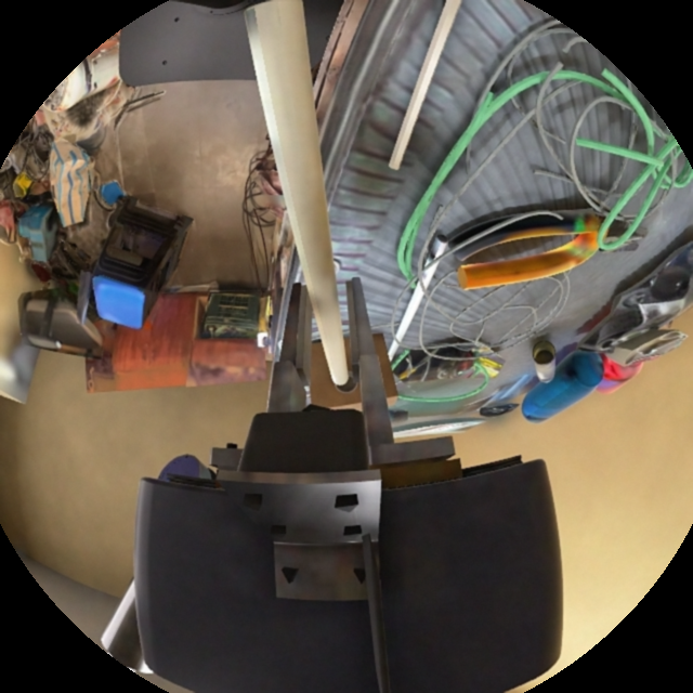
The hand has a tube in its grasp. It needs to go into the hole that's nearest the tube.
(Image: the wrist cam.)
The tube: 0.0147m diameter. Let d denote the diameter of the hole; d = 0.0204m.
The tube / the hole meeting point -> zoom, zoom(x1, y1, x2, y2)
zoom(280, 310, 390, 420)
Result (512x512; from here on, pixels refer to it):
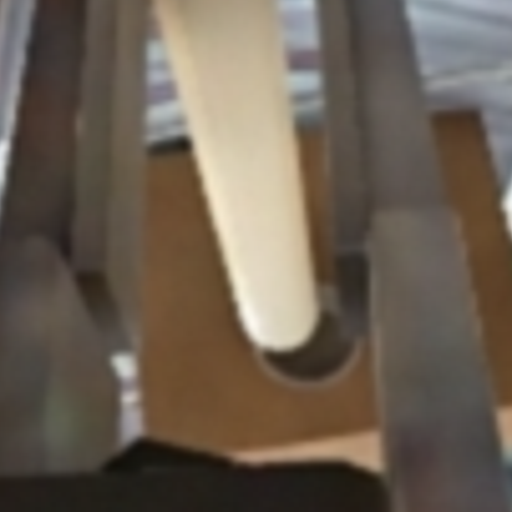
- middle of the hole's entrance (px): (307, 333)
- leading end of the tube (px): (280, 316)
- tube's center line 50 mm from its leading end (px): (259, 212)
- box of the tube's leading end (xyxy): [243, 281, 318, 351]
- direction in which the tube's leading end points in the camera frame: [0.05, 0.45, 0.89]
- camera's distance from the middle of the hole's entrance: 25.3 cm
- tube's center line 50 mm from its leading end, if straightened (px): (259, 211)
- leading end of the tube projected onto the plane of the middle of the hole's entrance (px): (281, 320)
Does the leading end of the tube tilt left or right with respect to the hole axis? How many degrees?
0°
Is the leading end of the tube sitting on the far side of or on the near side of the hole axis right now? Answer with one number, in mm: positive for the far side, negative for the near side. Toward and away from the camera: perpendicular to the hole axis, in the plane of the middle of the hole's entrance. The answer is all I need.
3.9
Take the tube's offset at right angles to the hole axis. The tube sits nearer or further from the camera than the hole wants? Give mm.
Further, 3.9 mm.
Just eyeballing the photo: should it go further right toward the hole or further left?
It should go further right.
